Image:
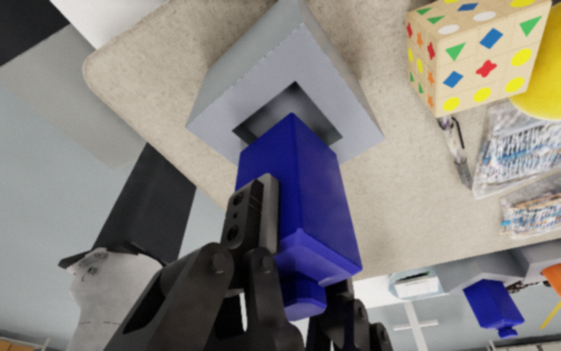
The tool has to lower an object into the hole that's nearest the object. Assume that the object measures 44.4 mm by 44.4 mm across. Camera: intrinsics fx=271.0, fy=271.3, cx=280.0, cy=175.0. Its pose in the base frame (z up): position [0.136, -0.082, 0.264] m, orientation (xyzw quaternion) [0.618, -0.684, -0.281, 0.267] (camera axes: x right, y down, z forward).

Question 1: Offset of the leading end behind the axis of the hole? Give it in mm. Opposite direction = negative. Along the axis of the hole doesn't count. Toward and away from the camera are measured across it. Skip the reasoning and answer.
12.2

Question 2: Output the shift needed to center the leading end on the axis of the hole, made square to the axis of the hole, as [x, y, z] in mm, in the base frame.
[12.2, -0.8, 0.0]

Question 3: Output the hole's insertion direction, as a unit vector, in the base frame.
[0.00, 0.00, -1.00]

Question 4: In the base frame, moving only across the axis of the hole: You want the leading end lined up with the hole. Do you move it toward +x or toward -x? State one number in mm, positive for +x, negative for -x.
12.2

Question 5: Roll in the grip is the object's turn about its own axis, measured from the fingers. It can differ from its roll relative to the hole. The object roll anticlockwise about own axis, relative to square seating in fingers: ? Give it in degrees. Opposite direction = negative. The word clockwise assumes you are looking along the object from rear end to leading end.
1
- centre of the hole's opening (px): (288, 134)
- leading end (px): (288, 153)
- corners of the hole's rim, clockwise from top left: (230, 130), (295, 80), (343, 137), (282, 174)
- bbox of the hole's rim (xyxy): [230, 80, 343, 174]
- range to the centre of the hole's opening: 16.9 cm
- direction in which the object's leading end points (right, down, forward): [-0.01, -0.71, 0.70]
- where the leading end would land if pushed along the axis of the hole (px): (288, 149)
